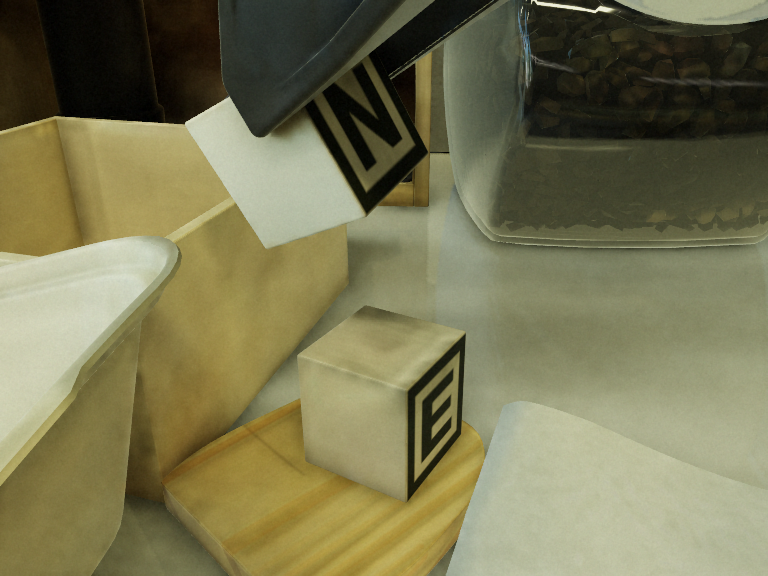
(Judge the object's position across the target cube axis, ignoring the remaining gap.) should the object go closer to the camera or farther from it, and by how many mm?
closer to the camera, 3.2 mm
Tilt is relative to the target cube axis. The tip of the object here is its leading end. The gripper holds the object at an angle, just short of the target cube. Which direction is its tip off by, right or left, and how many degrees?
Right, 28 degrees
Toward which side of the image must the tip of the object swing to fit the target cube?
Left
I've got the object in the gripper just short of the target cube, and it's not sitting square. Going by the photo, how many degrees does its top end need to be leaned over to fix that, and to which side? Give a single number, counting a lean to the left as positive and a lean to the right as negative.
-28°
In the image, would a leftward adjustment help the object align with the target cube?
No
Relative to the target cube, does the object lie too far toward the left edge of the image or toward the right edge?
It lies too far toward the left edge.
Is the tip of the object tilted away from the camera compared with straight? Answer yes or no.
no
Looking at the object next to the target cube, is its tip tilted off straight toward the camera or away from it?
Its tip is tilted off toward the camera.
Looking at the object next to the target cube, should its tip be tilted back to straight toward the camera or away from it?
Its tip should be tilted back away from the camera.
